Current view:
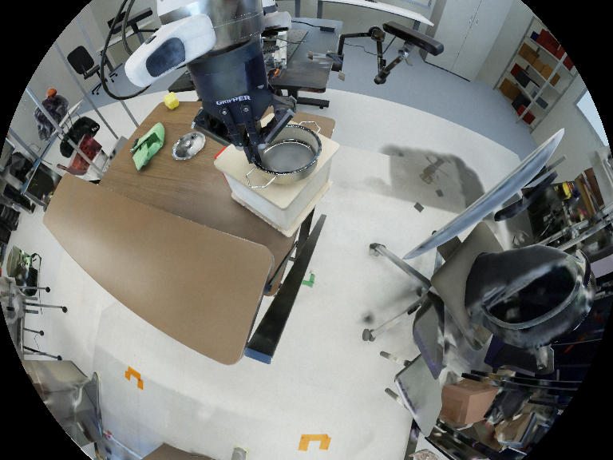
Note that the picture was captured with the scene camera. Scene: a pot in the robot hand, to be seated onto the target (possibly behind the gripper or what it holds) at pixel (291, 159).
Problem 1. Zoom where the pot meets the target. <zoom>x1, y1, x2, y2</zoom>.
<zoom>200, 100, 370, 270</zoom>
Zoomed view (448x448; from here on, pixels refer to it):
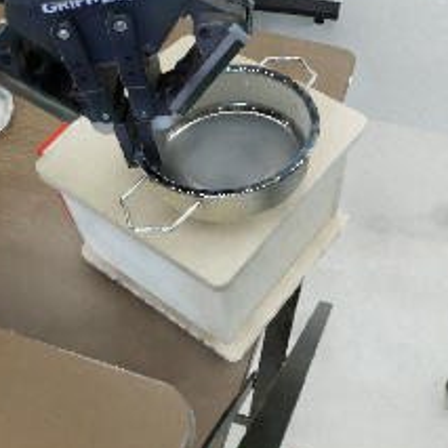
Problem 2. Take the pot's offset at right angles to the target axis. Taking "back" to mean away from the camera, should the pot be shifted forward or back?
back
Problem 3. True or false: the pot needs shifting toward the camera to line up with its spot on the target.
False
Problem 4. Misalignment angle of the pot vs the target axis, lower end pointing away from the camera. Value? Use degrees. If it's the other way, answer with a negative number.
-2
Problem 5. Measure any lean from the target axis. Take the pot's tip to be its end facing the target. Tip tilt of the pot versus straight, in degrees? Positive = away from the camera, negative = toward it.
-2°
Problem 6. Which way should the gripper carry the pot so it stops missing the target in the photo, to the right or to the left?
It should carry it to the right.
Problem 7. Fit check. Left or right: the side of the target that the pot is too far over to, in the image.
Left
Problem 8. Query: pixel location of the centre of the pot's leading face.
(230, 161)
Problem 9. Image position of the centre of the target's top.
(239, 156)
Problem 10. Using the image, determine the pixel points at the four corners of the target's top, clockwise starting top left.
(92, 207), (253, 58), (373, 117), (221, 292)
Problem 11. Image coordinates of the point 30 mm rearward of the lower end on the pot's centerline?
(224, 124)
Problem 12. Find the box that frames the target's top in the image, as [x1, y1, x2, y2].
[92, 58, 373, 292]
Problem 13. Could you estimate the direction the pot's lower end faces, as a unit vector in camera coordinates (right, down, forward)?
[0.03, 0.39, 0.92]
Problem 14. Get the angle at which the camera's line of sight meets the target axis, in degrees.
40 deg
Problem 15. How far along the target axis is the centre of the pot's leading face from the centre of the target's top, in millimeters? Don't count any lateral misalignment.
3.1 mm
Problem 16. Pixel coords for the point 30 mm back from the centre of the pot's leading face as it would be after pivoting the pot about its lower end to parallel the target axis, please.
(227, 125)
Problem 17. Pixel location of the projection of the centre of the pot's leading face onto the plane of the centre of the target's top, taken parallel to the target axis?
(230, 164)
